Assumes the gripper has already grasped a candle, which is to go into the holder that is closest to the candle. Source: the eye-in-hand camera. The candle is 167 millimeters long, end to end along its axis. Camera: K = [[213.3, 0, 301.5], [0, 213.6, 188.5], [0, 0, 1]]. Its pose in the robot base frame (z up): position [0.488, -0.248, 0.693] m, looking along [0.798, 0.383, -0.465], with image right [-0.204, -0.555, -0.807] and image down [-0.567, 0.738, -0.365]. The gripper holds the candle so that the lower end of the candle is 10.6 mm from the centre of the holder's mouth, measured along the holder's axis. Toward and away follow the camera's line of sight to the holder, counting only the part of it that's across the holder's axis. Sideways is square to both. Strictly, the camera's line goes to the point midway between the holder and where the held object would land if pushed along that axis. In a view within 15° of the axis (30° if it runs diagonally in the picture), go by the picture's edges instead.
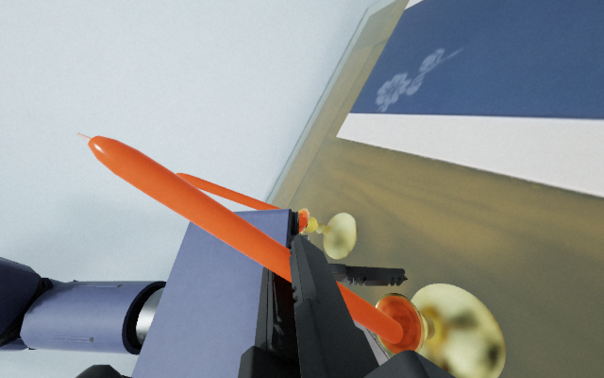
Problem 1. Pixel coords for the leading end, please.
[394, 332]

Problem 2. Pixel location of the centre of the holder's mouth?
[395, 323]

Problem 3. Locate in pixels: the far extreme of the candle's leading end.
[385, 331]

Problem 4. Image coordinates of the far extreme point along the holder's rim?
[375, 321]

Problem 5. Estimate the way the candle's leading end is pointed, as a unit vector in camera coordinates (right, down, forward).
[0.71, 0.60, 0.36]

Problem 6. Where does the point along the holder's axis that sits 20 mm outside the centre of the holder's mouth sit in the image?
[375, 320]

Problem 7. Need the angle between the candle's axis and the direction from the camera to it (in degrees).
33 deg

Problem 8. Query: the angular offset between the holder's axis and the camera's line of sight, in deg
34 deg

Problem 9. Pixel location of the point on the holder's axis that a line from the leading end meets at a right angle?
[385, 322]

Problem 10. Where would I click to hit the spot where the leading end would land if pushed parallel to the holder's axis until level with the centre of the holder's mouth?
[405, 333]

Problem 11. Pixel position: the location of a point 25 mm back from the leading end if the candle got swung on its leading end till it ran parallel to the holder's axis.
[365, 330]

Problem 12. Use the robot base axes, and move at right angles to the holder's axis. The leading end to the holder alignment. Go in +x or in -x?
+x

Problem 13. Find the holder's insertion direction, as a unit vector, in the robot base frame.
[0.00, 0.00, -1.00]

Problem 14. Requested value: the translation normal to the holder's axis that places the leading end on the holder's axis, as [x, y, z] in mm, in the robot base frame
[6.9, 2.6, 0.0]

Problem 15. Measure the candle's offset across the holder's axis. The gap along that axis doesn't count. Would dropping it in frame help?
No

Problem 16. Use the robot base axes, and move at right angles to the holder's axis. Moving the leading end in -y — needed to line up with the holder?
no

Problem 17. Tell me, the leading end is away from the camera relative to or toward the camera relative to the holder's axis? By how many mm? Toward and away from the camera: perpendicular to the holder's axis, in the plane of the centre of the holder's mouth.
toward, 5.6 mm
